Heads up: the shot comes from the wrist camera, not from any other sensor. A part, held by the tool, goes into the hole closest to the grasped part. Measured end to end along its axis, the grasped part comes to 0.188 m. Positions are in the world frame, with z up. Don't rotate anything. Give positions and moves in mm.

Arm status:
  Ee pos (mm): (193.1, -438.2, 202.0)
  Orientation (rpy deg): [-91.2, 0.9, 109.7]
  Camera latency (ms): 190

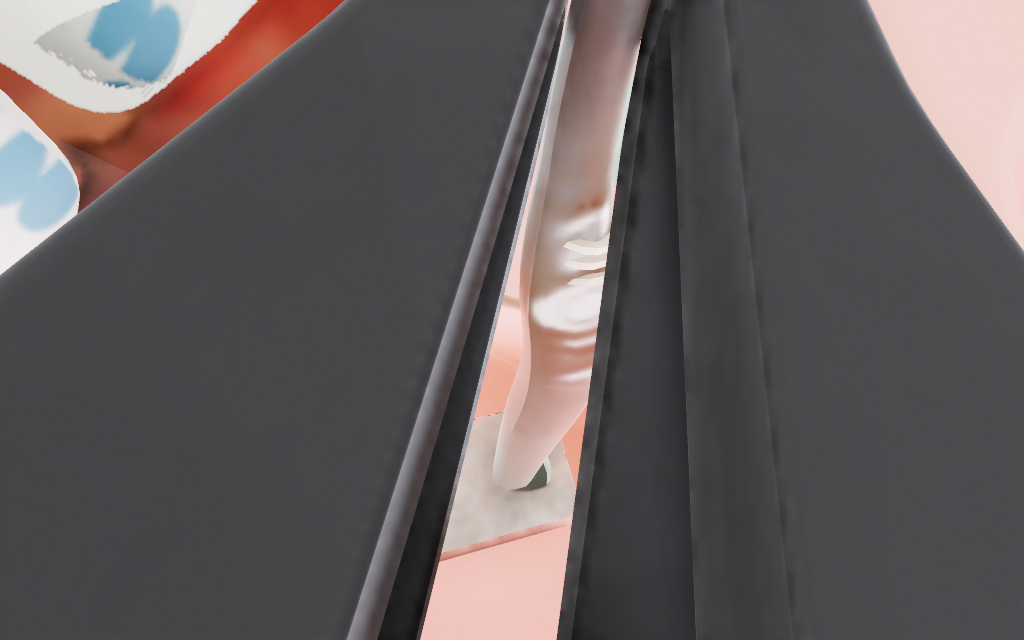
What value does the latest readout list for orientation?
[-91.2, 0.9, 109.7]
